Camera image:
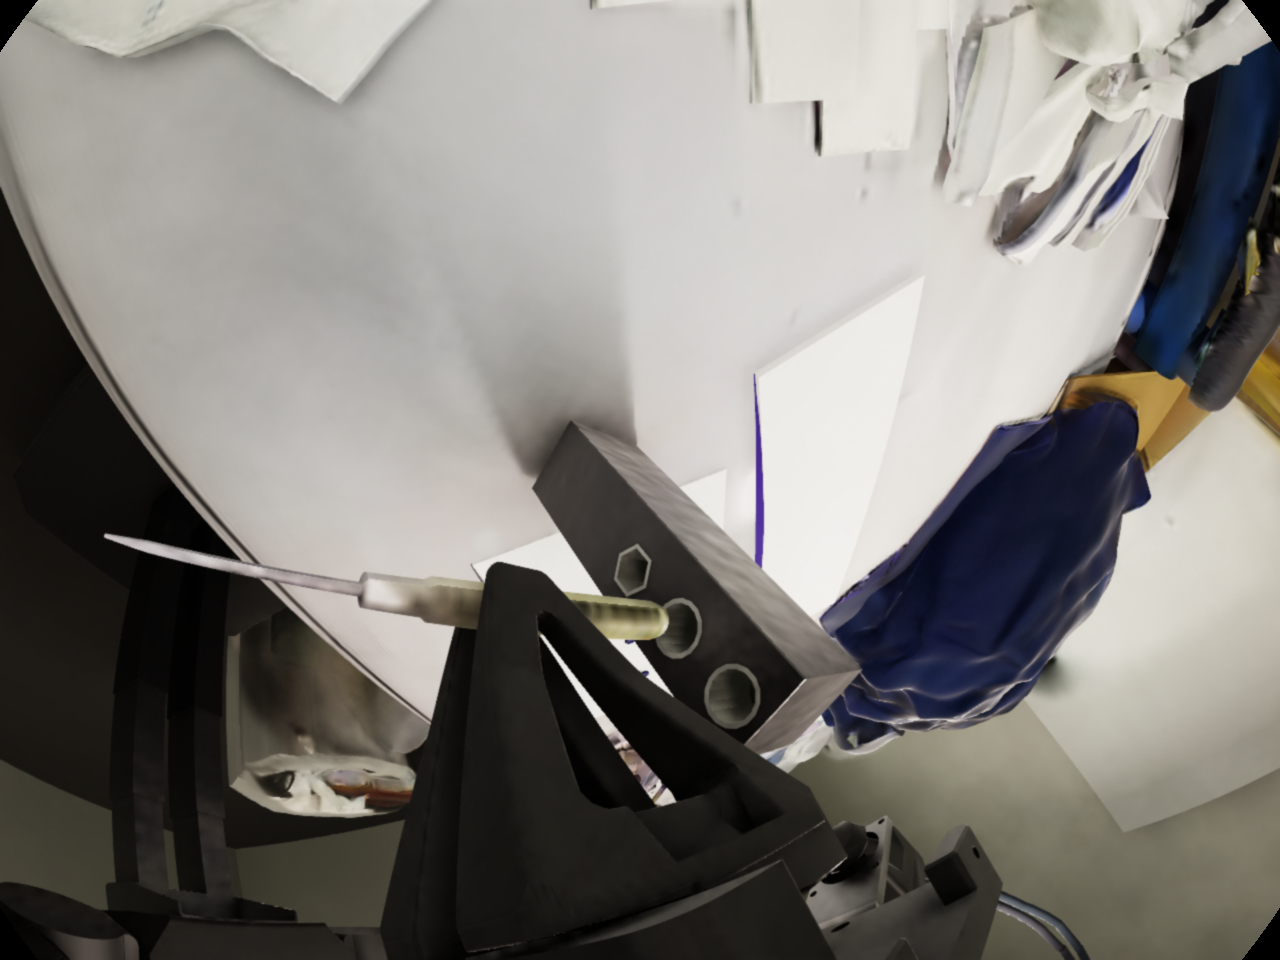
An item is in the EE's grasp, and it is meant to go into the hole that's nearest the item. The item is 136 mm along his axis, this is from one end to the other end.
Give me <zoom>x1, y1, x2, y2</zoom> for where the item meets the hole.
<zoom>550, 510, 740, 700</zoom>
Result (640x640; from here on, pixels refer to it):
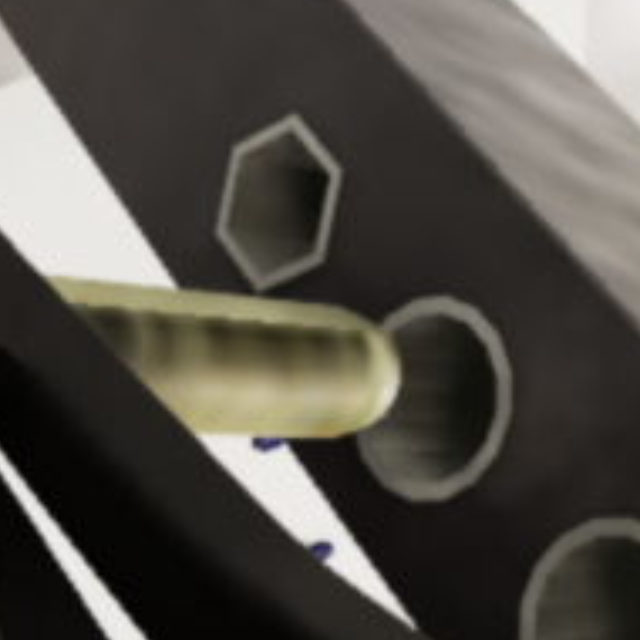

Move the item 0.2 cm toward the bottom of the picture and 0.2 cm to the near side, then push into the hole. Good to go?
Not yet. Swing the item's rear end 3 deg to the far side, pivoting on its leading end. Then make that move, and slide it straight in.
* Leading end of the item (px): [368, 375]
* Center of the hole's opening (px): [428, 398]
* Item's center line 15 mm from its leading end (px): [249, 367]
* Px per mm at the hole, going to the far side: 8.7
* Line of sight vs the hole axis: 40 deg
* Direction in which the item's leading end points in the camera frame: [0.66, 0.24, 0.71]
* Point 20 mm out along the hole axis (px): [264, 389]
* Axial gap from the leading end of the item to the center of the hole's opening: 0.6 cm
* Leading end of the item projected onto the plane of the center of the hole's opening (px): [412, 377]
